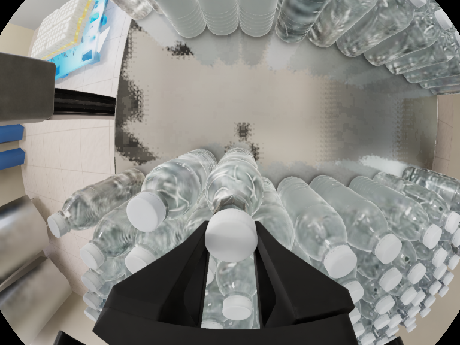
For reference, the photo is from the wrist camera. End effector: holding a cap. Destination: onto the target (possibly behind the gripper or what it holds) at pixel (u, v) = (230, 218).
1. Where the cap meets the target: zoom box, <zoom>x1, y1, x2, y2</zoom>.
<zoom>200, 180, 300, 280</zoom>
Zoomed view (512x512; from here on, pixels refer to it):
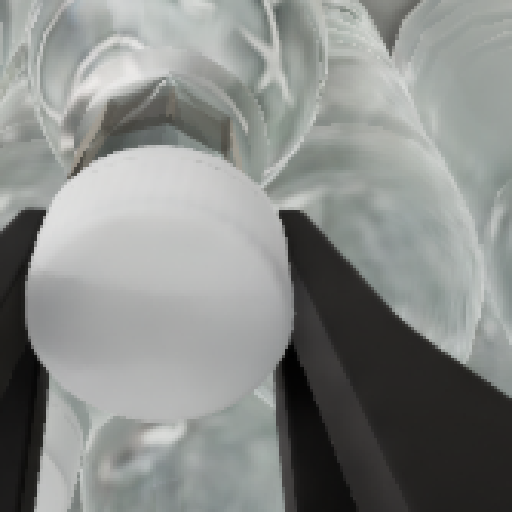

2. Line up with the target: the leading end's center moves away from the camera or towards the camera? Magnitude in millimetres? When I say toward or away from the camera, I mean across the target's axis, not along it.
0 mm
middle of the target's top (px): (155, 196)
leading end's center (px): (162, 255)
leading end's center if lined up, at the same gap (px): (147, 251)

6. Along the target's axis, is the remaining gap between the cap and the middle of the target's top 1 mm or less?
no
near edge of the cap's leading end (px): (178, 144)
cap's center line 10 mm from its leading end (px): (158, 303)
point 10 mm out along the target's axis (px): (150, 234)
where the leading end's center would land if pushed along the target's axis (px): (169, 200)
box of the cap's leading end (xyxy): [41, 143, 286, 352]
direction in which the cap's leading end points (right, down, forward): [0.05, -0.23, 0.97]
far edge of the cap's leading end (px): (148, 351)
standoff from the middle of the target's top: 14 mm
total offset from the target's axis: 2 mm
